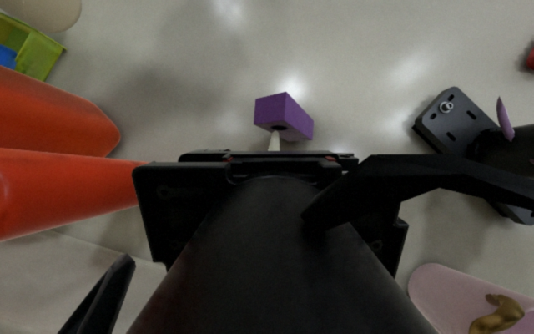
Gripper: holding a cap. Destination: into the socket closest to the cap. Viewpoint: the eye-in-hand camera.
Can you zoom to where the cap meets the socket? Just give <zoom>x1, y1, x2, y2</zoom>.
<zoom>240, 100, 340, 200</zoom>
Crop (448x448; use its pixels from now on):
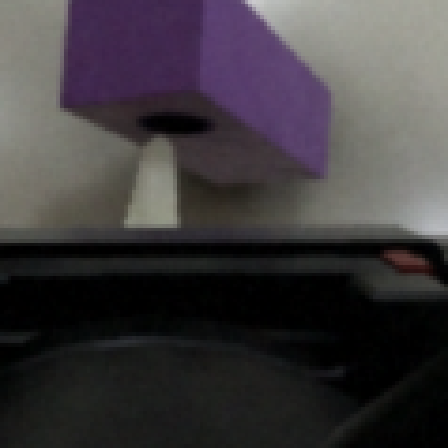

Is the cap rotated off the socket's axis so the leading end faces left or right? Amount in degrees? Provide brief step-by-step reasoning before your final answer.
Leading end at (160, 138)
20 mm back along its center line: (152, 223)
If it were straight, that would be at (153, 226)
The difference has a component of 1.3 px left
At about 4.5 px/mm, that's 1.3 / 4.5 = 0.3 mm
Its back end leans asin(0.3 / 20) = 1° that way, so its leading end points right
=> Right, 1°

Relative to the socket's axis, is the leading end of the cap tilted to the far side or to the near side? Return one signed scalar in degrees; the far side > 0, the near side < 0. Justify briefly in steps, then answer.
If it were straight, the cap would be seen about 75° from end-on
It's seen about 66° from end-on
Its back end leans 75 - 66 = 9° to the near side, so its leading end points to the far side
=> 9

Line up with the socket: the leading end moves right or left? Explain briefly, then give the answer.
Leading end at (160, 138), socket at (175, 124)
Gap along the axis ≈ 3.6 mm
Pushed straight in, it lands at (161, 123)
Its miss has a component of 13.6 px left
Scale that way ≈ 4.43 px/mm
Offset = 13.6 / 4.43 = 3.1 mm
=> Right
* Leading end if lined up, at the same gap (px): (173, 139)
